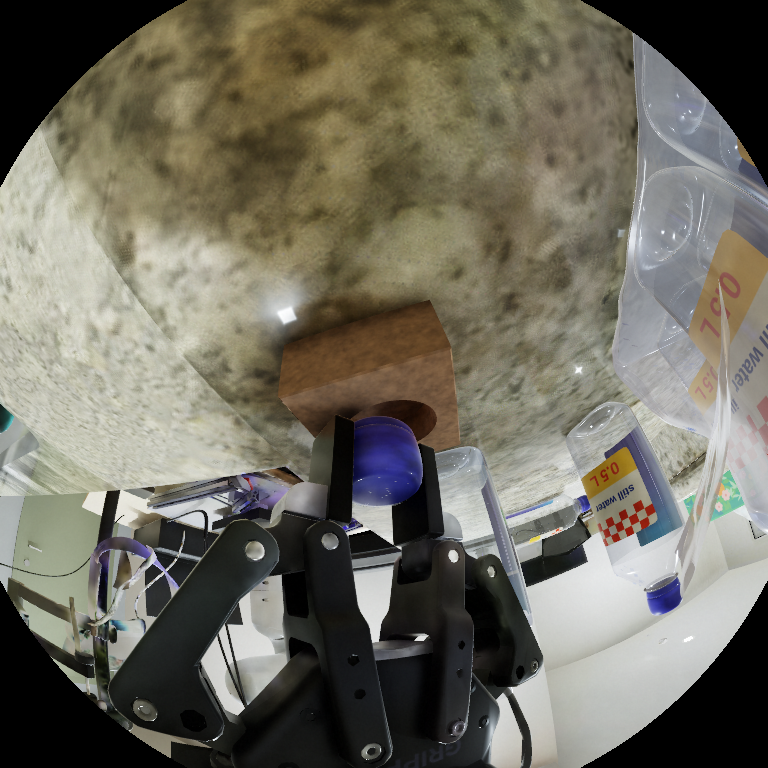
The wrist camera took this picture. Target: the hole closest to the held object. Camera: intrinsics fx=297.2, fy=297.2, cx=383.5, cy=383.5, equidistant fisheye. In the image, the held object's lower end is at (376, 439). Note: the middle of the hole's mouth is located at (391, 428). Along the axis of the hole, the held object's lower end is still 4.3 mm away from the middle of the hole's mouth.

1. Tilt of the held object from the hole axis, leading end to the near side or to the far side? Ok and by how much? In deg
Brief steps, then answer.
If it were straight, the held object would be seen about 60° from end-on
It's seen about 51° from end-on
Its rear end leans 60 - 51 = 9° to the near side, so its leading end points to the far side
=> 9° to the far side
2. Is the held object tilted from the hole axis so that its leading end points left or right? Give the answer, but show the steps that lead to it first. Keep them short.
Leading end at (376, 439)
20 mm back along its center line: (380, 484)
If it were straight, that would be at (383, 487)
The difference has a component of 2.7 px left
At about 2.86 px/mm, that's 2.7 / 2.86 = 0.9 mm
Its rear end leans asin(0.9 / 20) = 3° that way, so its leading end points right
=> Right
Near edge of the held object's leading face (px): (371, 414)
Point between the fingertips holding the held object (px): (374, 443)
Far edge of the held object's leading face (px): (380, 460)
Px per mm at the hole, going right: 2.5
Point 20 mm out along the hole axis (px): (400, 473)
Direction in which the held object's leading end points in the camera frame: [-0.08, -0.65, 0.76]
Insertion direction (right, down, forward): [-0.14, -0.75, 0.64]
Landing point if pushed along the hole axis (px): (375, 430)
